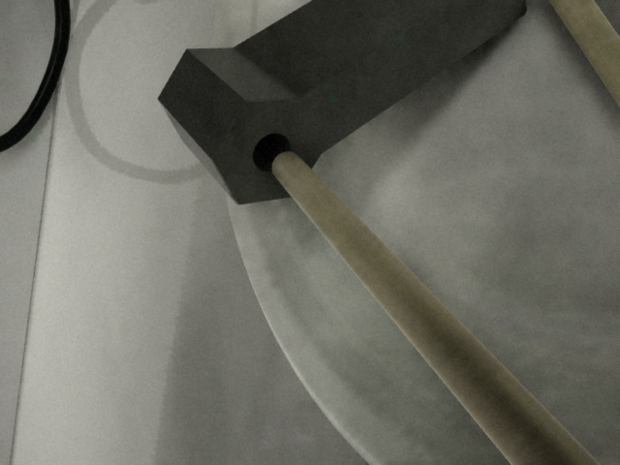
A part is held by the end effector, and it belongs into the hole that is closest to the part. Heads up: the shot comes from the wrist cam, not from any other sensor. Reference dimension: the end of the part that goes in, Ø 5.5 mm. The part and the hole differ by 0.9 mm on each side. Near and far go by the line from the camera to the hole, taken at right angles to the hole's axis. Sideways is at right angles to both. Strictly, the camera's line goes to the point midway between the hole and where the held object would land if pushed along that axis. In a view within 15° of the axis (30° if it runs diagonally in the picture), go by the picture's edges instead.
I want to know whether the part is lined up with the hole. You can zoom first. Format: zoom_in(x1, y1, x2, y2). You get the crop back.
zoom_in(220, 110, 380, 270)
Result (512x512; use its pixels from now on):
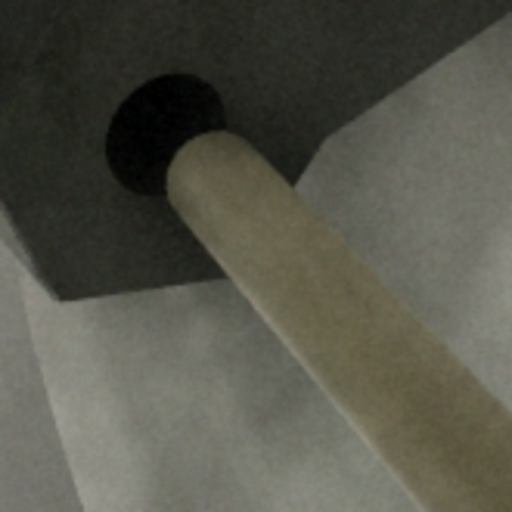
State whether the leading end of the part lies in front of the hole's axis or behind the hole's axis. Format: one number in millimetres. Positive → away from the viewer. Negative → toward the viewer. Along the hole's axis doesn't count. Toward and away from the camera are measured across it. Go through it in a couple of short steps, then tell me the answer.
Leading end at (211, 175), hole at (166, 135)
Gap along the axis ≈ 1.2 mm
Pushed straight in, it lands at (201, 166)
Its miss has a component of 46.4 px away from the viewer
Scale that way ≈ 14.38 px/mm
Offset = 46.4 / 14.38 = 3.2 mm
=> 3.2
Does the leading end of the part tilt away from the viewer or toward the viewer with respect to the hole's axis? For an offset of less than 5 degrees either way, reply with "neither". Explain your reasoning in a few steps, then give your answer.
If it were straight, the part would be seen about 39° from end-on
It's seen about 27° from end-on
Its tail end leans 39 - 27 = 12° toward the viewer, so its leading end points away from the viewer
=> away
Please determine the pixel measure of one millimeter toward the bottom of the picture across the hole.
18.2
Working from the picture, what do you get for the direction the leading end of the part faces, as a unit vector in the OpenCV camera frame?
[-0.33, -0.42, 0.84]
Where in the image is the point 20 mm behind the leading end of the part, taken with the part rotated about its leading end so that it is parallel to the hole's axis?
(398, 351)
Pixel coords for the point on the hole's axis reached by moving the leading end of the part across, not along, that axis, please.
(176, 144)
